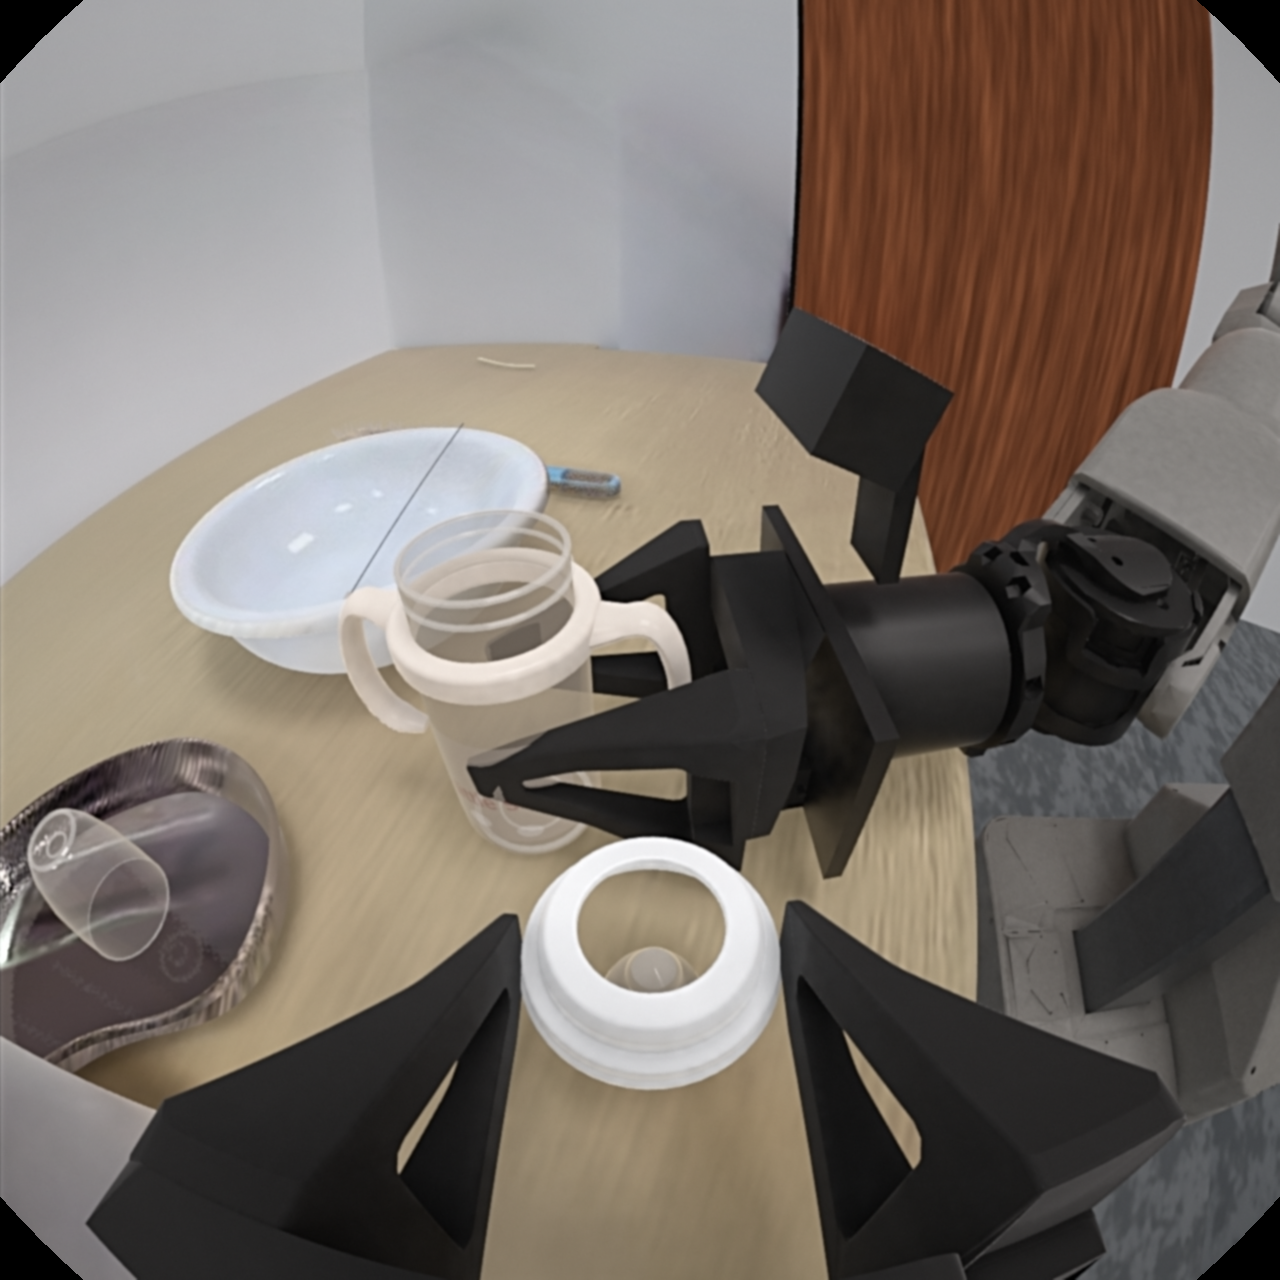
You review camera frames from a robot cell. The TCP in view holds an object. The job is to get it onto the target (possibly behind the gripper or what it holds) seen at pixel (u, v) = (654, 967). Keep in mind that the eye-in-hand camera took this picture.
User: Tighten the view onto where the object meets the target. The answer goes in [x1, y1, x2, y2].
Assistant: [390, 850, 820, 1280]
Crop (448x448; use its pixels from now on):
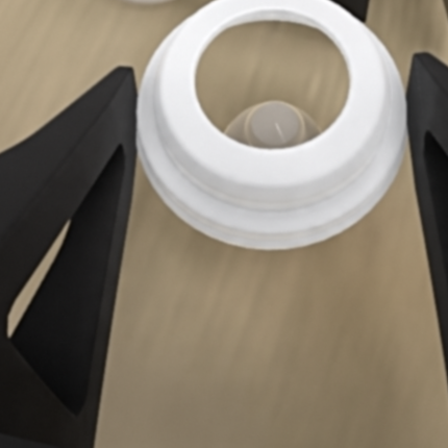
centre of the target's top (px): (275, 122)
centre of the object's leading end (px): (271, 121)
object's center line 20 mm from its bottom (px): (272, 84)
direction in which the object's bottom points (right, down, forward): [0.00, 0.77, 0.64]
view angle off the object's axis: 19°
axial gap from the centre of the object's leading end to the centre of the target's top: 5.6 mm
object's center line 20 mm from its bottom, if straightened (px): (273, 85)
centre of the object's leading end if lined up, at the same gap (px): (275, 113)
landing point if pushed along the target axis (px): (270, 129)

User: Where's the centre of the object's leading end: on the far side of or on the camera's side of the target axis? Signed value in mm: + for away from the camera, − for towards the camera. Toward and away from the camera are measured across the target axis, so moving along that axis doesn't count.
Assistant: -1.7

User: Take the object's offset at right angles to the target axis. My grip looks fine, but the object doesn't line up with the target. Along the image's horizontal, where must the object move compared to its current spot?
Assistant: To the right of it.

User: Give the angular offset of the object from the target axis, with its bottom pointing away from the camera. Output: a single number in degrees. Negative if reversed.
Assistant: -1

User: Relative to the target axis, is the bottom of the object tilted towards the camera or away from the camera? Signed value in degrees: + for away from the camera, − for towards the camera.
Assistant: -1
